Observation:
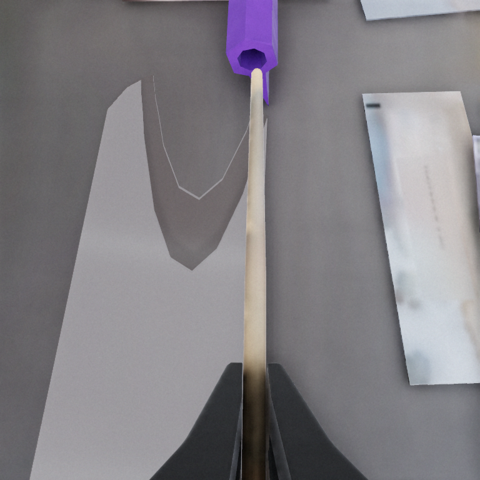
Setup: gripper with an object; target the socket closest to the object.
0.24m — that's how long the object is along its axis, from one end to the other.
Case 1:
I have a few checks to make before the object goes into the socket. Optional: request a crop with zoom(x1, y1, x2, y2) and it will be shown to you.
zoom(180, 10, 330, 160)
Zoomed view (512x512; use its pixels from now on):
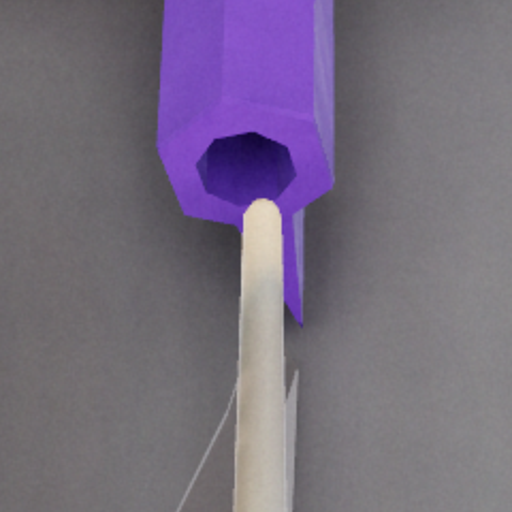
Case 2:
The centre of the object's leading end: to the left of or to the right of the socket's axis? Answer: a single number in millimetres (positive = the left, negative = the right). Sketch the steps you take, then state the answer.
Leading end at x=262, y=206, socket at x=246, y=170
Gap along the axis ≈ 5.9 mm
Pushed straight in, it lands at x=263, y=152
Its miss has a component of 17.1 px to the right
Scale that way ≈ 11.62 px/mm
Offset = 17.1 / 11.62 = 1.5 mm
=> -1.5
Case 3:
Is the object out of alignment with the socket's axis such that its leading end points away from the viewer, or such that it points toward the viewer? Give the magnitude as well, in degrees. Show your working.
If it were straight, the object would be seen about 47° from end-on
It's seen about 50° from end-on
Its back end leans 50 - 47 = 3° away from the viewer, so its leading end points toward the viewer
=> 3° toward
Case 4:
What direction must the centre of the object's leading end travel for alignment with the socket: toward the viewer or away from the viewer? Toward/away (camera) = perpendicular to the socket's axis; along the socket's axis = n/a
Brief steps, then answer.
Leading end at x=262, y=206, socket at x=246, y=170
Gap along the axis ≈ 5.9 mm
Pushed straight in, it lands at x=263, y=152
Its miss has a component of 17.4 px toward the viewer
Scale that way ≈ 8.66 px/mm
Offset = 17.4 / 8.66 = 2.0 mm
=> away
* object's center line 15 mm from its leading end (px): x=261, y=357
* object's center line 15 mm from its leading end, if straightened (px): x=259, y=352
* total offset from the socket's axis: 2.5 mm
